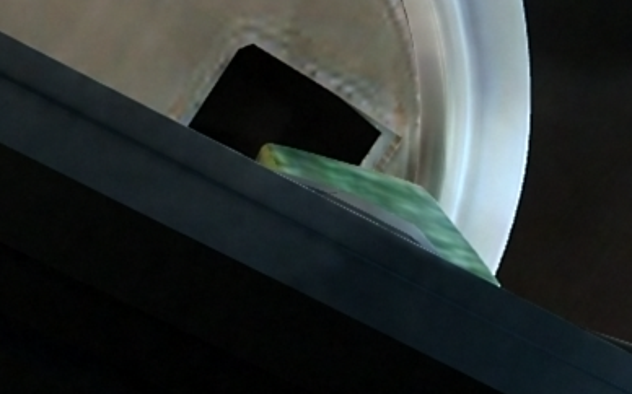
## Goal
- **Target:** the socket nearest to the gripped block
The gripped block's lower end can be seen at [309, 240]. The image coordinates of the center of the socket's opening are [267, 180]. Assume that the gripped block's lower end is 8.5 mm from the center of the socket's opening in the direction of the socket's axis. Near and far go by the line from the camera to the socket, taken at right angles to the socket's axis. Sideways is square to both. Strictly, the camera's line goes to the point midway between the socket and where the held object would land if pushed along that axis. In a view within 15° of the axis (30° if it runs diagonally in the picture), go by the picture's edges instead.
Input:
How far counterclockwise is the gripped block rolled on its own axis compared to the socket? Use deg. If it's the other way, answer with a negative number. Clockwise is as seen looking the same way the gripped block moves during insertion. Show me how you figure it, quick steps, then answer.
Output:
Across its leading end, its midline runs from [273, 317] to [346, 160]
Matched to the socket, that would run from [256, 311] to [363, 167]
So it's rolled about 13° counterclockwise
So: 13
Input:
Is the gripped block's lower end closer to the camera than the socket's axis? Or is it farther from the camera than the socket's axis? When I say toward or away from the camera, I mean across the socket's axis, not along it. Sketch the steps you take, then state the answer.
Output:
Leading end at [309, 240], socket at [267, 180]
Gap along the axis ≈ 8.5 mm
Pushed straight in, it lands at [293, 215]
Its miss has a component of 43.6 px farther from the camera
Scale that way ≈ 5.08 px/mm
Offset = 43.6 / 5.08 = 8.6 mm
So: farther
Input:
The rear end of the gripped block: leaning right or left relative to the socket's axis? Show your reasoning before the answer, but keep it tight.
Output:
Leading end at [309, 240]
10 mm back along its center line: [327, 276]
If it were straight, that would be at [330, 274]
The difference has a component of 4.0 px left
At about 6.7 px/mm, that's 4.0 / 6.7 = 0.6 mm
Its rear end leans asin(0.6 / 10) = 3° that way, so its leading end points right
So: left
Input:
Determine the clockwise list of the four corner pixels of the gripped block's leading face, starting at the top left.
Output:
[261, 136], [425, 183], [351, 332], [190, 299]
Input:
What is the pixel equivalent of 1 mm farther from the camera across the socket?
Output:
5.2
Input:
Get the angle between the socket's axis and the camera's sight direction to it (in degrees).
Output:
31°
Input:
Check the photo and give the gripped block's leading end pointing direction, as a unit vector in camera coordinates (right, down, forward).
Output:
[-0.25, -0.35, 0.90]
